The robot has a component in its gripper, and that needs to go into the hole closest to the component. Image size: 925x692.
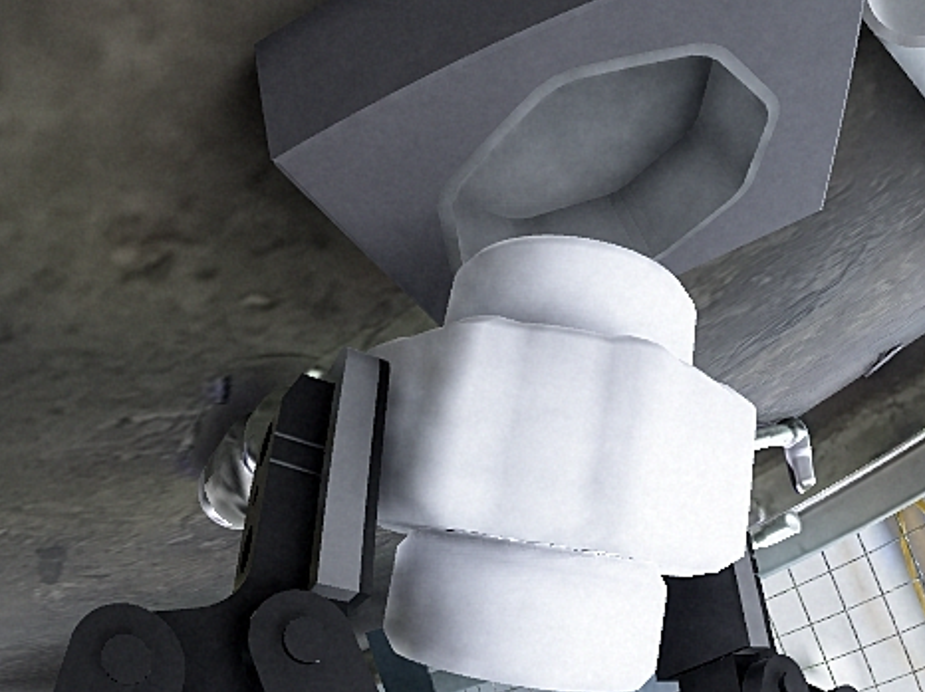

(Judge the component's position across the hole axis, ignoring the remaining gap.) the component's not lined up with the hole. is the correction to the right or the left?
to the right
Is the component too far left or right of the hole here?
left
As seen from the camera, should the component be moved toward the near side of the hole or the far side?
far
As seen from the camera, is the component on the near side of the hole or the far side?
near
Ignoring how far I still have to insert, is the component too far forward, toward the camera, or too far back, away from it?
It's too far forward.
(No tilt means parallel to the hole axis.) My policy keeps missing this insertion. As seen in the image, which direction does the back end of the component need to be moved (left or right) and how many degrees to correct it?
Right, 30 degrees
